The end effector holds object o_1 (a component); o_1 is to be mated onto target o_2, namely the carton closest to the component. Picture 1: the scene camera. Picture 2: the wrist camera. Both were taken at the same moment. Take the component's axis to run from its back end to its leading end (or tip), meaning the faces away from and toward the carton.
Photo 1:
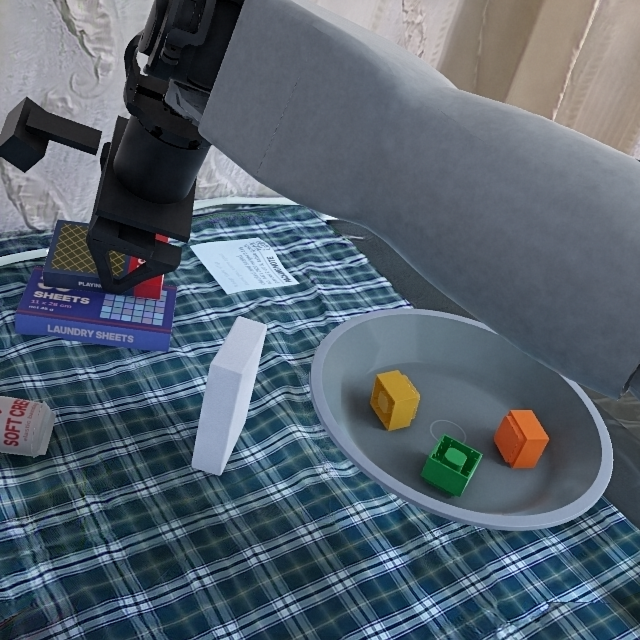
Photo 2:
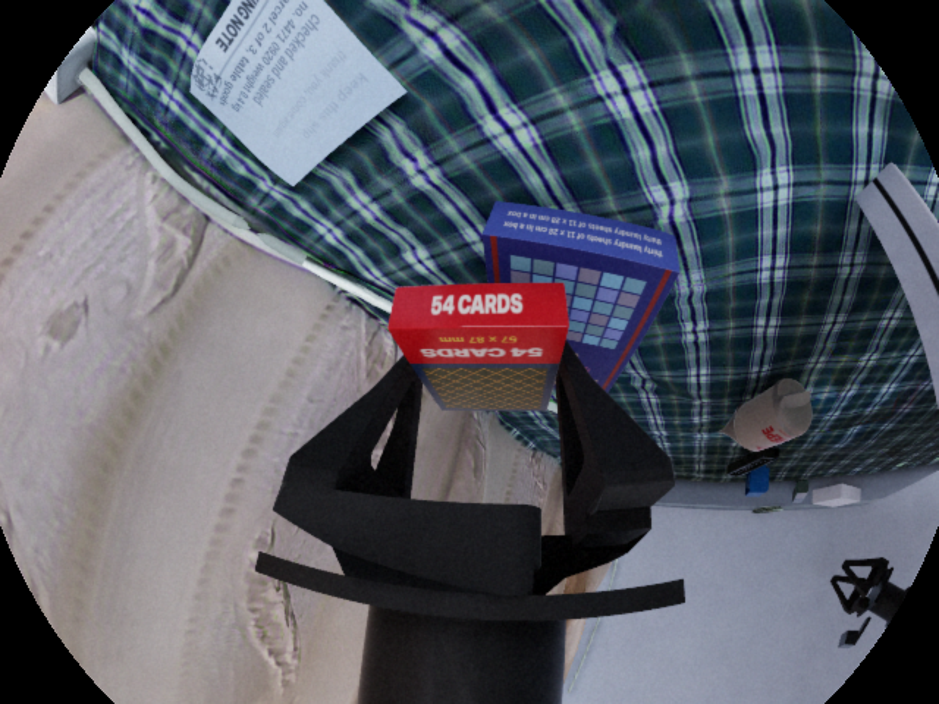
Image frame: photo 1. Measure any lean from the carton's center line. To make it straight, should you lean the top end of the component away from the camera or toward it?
away
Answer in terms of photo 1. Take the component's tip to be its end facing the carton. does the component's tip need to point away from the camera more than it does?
no
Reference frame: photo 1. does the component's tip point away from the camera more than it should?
yes
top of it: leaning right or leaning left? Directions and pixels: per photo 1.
left
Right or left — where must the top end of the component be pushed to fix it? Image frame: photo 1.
It must be pushed to the right.
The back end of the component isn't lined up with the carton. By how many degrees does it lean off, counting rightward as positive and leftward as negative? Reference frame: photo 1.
-3°
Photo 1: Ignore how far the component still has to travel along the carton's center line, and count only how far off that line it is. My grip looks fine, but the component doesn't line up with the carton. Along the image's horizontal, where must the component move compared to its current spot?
To the left of it.
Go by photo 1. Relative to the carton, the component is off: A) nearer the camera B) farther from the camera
B
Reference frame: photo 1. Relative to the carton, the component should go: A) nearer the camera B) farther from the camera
A
